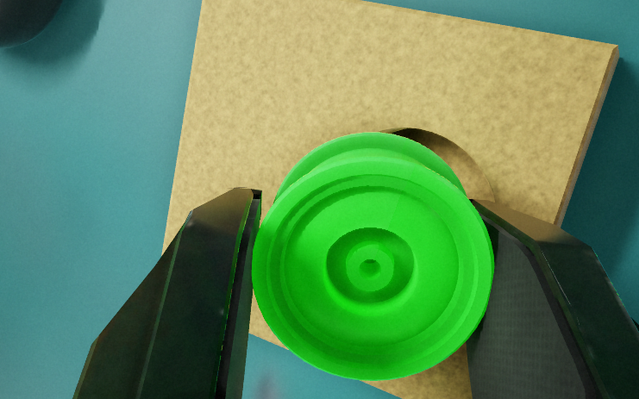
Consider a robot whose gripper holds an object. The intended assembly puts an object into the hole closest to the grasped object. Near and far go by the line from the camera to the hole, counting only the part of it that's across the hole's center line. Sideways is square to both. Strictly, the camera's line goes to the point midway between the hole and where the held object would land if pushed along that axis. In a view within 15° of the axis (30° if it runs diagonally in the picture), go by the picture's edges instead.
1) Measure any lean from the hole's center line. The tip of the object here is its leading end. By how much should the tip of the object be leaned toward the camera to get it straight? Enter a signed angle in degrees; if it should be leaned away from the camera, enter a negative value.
15°
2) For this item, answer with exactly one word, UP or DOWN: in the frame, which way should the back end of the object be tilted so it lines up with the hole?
UP
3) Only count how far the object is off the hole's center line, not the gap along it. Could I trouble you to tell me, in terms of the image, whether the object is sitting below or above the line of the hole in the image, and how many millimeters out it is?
Above, 0.8 mm
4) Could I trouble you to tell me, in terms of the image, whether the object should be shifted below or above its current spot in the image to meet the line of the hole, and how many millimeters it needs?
Below, 0.8 mm
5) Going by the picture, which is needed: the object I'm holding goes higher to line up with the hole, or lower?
lower
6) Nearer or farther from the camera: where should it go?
nearer
